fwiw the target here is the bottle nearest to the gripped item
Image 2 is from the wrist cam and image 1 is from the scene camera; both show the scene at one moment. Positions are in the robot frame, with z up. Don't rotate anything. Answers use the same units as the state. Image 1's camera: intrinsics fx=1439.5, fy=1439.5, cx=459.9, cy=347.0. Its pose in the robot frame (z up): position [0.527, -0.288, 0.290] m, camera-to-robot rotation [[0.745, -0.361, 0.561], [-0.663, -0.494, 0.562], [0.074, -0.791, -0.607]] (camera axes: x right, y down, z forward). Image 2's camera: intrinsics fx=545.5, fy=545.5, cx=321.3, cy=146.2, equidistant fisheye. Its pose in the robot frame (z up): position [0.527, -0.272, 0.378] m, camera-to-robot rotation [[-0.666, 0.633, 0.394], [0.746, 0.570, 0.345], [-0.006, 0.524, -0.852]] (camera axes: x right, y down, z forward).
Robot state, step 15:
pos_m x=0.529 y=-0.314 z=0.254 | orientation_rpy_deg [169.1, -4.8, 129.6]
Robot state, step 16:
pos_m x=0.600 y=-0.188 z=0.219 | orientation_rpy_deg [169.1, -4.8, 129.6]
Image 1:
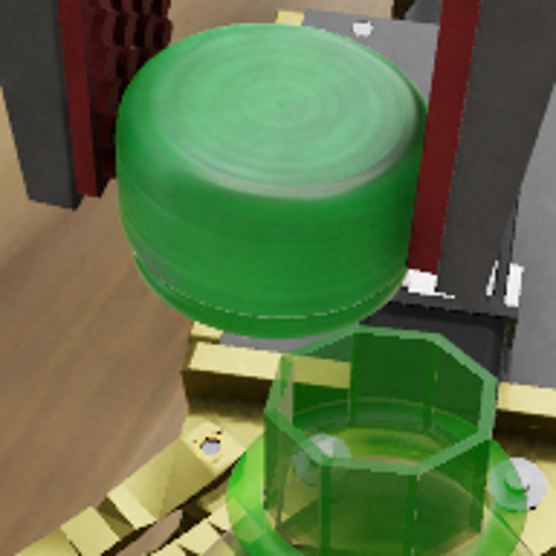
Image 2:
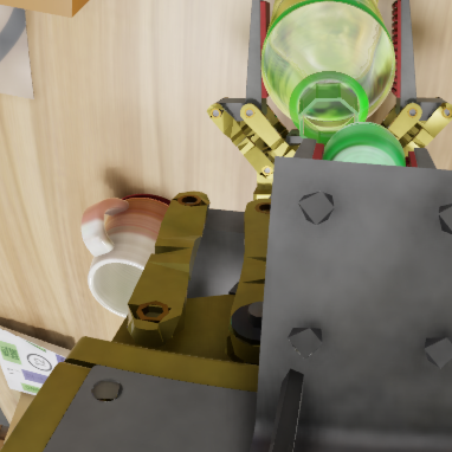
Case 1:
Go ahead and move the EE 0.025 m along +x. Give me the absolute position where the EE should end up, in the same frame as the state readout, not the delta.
x=0.625 y=-0.188 z=0.219
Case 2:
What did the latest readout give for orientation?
[169.1, -4.8, 129.6]
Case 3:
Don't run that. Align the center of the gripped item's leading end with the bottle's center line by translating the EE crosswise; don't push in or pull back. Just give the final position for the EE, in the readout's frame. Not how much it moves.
x=0.604 y=-0.202 z=0.219
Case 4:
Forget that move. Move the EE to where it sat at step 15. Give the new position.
x=0.529 y=-0.314 z=0.254
